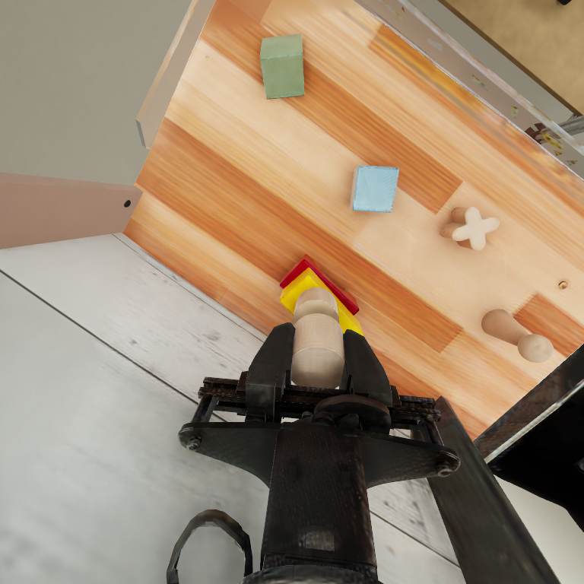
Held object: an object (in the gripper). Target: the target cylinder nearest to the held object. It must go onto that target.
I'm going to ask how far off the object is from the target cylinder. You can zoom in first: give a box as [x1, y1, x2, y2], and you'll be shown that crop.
[260, 270, 390, 400]
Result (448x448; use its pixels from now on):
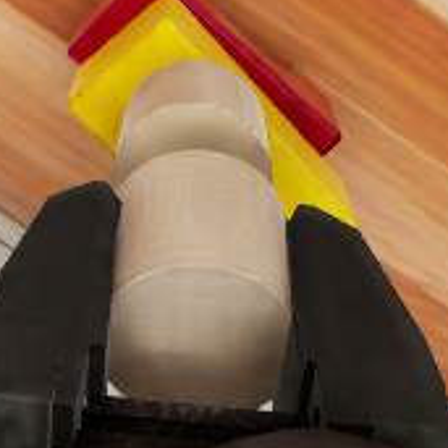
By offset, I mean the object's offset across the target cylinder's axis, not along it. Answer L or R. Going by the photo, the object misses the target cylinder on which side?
R
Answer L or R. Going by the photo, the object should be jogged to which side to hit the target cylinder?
L
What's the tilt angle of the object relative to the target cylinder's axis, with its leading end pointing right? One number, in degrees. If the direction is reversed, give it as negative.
-1
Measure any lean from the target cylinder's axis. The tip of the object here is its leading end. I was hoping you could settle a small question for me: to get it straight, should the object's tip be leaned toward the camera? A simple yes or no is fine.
No
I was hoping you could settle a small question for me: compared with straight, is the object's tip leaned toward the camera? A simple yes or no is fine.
Yes
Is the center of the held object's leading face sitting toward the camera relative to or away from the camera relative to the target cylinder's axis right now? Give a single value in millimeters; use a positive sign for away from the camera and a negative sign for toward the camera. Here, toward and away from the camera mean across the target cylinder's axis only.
3
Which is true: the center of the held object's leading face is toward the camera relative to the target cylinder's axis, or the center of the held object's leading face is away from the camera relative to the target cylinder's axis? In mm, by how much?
Away, 3 mm
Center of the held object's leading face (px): [196, 223]
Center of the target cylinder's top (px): [192, 179]
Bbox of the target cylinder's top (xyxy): [112, 102, 272, 253]
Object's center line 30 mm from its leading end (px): [197, 347]
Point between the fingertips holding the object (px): [196, 253]
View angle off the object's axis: 35°
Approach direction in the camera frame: [0.09, -0.27, 0.96]
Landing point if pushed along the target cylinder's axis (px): [197, 193]
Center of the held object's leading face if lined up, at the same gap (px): [191, 208]
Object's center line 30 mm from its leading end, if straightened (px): [194, 311]
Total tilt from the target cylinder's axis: 11°
